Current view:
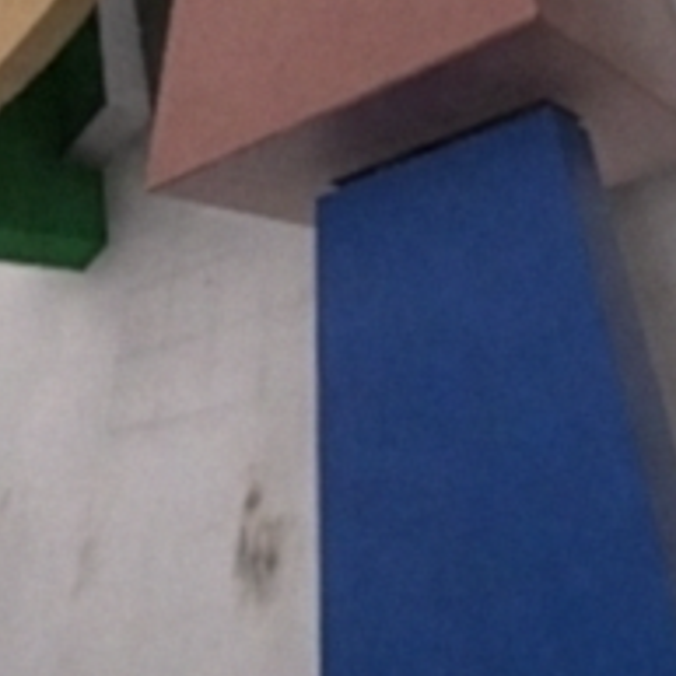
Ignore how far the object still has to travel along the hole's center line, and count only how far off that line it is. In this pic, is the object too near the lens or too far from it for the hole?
Too near
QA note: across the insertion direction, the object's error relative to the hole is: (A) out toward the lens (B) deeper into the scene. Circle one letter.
A
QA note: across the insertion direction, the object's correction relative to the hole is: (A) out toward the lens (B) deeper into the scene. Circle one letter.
B
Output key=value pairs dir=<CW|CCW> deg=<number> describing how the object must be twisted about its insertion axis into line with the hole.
dir=CCW deg=3
